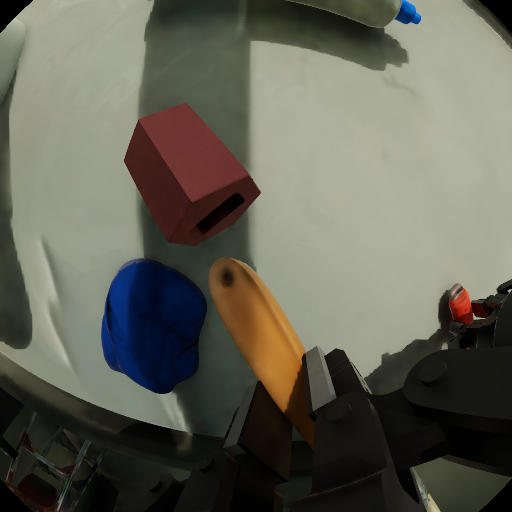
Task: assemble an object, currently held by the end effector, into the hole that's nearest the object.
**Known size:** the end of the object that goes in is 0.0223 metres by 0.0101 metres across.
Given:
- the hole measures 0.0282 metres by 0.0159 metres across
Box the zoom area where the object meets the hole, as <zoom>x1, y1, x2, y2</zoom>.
<zoom>70, 120, 350, 400</zoom>
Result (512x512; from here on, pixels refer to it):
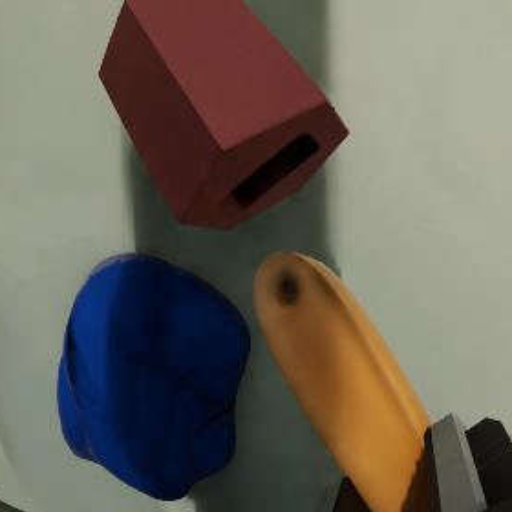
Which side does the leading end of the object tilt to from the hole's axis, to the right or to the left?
right
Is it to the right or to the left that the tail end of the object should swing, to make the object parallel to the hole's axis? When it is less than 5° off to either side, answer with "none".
none
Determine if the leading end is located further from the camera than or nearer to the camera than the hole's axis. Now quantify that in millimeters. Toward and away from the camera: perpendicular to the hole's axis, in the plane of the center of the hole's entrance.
further, 1.4 mm
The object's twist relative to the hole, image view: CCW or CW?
CCW
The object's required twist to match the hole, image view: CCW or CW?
CW
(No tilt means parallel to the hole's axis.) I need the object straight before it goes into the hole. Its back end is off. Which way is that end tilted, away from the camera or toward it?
Toward the camera.
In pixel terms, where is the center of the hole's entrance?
(270, 174)
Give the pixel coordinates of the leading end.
(274, 260)
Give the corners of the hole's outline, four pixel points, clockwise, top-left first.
(214, 205), (305, 130), (322, 147), (242, 212)
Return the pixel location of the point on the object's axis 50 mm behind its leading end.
(384, 443)
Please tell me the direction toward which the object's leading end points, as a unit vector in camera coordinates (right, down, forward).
[-0.50, -0.74, 0.44]
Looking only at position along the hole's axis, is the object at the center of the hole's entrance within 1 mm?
no
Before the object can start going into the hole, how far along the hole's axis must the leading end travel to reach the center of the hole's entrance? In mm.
18.4 mm
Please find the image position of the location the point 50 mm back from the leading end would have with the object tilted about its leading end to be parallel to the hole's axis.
(394, 427)
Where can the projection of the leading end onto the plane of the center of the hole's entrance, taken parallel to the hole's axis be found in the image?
(234, 201)
